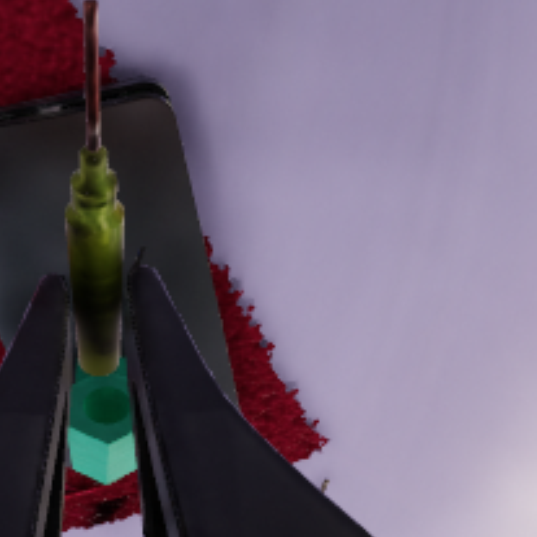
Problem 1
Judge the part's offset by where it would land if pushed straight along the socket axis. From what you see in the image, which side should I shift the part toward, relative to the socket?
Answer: The right
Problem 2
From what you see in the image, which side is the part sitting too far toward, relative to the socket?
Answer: The left
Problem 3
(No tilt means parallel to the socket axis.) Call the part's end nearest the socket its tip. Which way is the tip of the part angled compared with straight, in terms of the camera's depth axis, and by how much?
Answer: Toward the camera, 4°
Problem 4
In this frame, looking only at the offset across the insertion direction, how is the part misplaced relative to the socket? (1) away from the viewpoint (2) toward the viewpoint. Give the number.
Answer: 1
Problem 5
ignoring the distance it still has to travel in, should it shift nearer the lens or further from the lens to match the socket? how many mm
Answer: nearer the lens, 2.1 mm
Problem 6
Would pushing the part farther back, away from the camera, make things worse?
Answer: Yes
